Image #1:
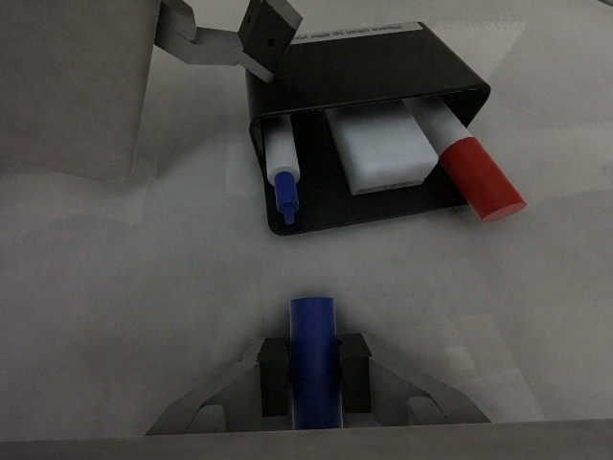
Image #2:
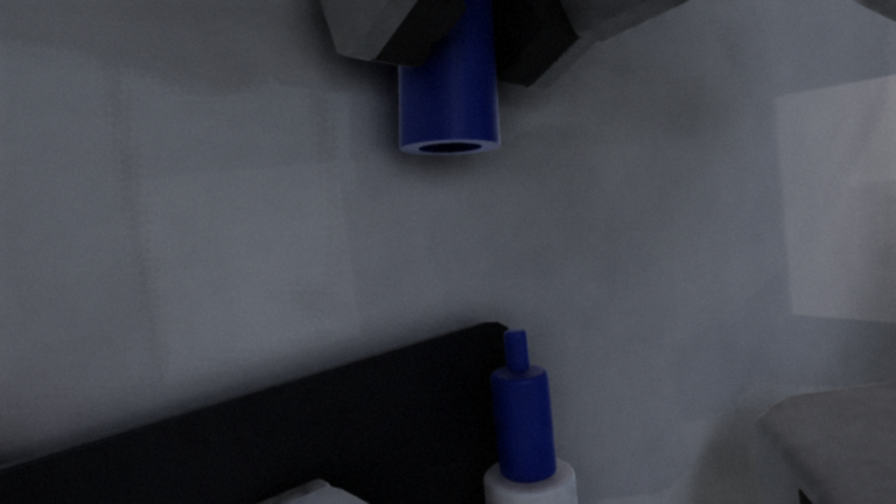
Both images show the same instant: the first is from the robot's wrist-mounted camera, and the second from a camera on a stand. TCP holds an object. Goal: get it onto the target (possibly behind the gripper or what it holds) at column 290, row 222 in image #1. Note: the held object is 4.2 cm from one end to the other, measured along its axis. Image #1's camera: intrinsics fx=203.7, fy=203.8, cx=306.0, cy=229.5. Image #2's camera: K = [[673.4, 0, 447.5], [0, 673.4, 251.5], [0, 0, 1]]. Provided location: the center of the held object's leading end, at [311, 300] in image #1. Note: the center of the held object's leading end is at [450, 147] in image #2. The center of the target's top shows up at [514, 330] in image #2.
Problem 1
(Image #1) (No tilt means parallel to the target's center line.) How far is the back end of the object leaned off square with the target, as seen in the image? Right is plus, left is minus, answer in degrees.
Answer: -7°

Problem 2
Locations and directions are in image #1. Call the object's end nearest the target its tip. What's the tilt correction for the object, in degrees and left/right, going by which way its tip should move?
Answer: 7° left

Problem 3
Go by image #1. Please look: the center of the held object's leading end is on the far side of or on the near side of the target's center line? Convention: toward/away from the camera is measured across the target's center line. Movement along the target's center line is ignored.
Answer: far side

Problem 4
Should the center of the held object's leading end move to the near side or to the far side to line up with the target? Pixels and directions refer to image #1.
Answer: near side

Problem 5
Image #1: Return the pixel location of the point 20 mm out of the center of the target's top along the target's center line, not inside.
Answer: [296, 262]

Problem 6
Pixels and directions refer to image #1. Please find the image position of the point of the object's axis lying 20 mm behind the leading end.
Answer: [314, 354]

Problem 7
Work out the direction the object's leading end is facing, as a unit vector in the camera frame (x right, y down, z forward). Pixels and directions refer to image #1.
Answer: [-0.04, -0.90, 0.44]

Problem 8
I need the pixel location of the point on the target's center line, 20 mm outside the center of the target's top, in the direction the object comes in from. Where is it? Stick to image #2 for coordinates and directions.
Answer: [502, 224]

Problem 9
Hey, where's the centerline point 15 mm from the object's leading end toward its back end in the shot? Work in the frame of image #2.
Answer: [447, 68]

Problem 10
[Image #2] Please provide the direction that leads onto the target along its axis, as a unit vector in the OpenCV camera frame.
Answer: [0.13, 0.99, 0.10]

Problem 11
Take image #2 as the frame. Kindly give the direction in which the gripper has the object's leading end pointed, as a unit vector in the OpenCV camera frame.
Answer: [0.04, 1.00, 0.00]

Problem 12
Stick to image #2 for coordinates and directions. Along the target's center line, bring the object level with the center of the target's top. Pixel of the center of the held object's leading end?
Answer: [473, 331]

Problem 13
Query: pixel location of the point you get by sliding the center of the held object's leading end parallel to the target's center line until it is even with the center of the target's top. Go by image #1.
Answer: [299, 228]
